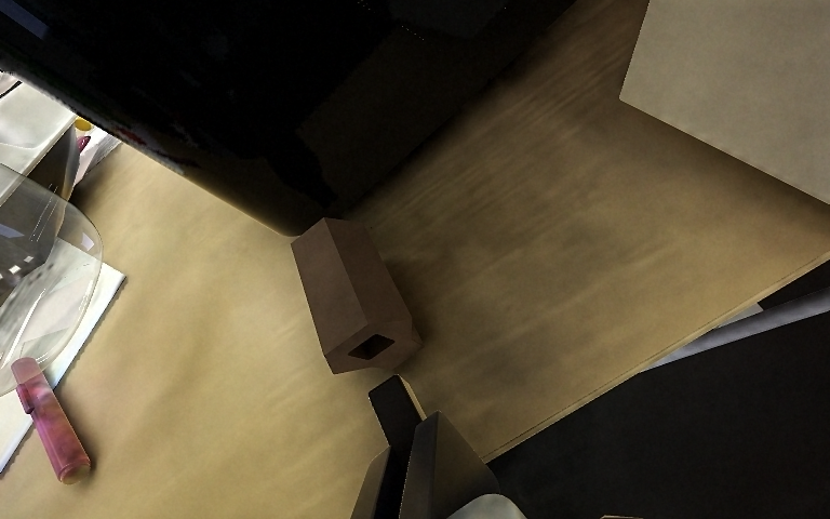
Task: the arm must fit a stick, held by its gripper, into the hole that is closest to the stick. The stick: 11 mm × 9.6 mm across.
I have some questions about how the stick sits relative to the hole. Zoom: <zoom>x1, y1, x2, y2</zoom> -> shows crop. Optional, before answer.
<zoom>300, 310, 440, 450</zoom>
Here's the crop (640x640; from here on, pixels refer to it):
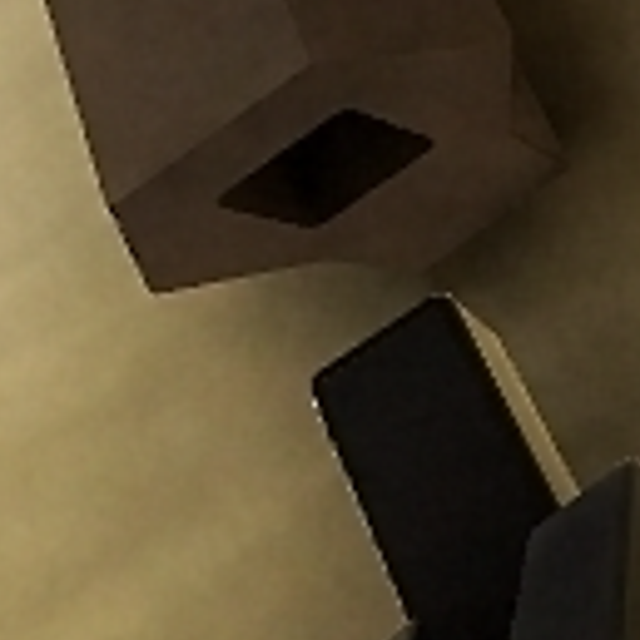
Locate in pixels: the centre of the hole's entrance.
(329, 172)
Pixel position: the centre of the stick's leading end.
(401, 350)
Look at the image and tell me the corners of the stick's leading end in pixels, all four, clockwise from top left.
(297, 376), (442, 280), (494, 326), (364, 414)
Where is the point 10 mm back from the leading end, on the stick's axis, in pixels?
(477, 510)
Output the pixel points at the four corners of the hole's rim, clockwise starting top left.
(207, 204), (345, 106), (441, 142), (315, 230)
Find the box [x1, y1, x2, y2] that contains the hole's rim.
[207, 106, 441, 230]
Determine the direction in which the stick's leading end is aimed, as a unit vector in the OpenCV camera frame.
[-0.48, -0.64, 0.60]
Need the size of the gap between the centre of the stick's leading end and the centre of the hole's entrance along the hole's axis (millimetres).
12.2 mm
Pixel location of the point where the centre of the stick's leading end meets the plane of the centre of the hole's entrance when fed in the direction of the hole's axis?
(329, 172)
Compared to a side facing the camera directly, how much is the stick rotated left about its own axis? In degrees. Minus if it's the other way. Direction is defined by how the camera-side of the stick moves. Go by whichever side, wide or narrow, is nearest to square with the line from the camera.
11
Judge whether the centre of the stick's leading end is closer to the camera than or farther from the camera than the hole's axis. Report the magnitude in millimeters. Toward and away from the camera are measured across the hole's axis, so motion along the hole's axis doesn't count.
farther, 0.1 mm
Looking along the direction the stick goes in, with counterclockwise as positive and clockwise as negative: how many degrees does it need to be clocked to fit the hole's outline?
13°
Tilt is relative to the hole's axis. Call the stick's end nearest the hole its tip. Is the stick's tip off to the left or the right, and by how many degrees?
The left, 3°
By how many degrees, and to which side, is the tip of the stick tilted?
3° to the left
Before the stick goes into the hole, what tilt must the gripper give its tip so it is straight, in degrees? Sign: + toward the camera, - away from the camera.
+4°
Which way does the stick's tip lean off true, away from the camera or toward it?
Away
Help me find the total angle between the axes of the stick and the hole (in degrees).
5 degrees
